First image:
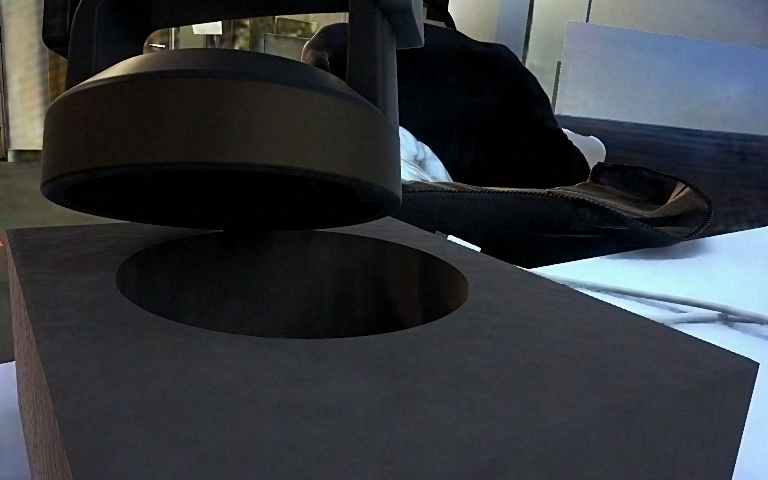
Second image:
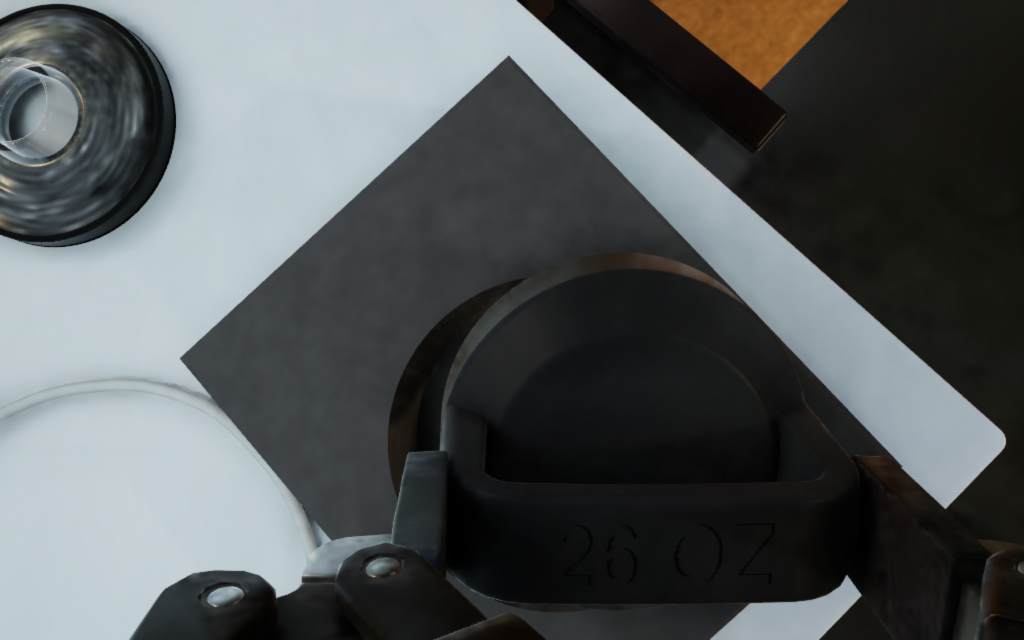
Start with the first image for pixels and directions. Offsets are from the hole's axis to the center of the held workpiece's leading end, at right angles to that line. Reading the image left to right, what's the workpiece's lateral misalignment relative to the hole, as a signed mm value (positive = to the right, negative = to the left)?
-16 mm
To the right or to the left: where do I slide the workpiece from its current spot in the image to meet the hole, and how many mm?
To the right, 16 mm
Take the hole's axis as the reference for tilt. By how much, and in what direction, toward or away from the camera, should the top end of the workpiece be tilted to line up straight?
22.4° toward the camera
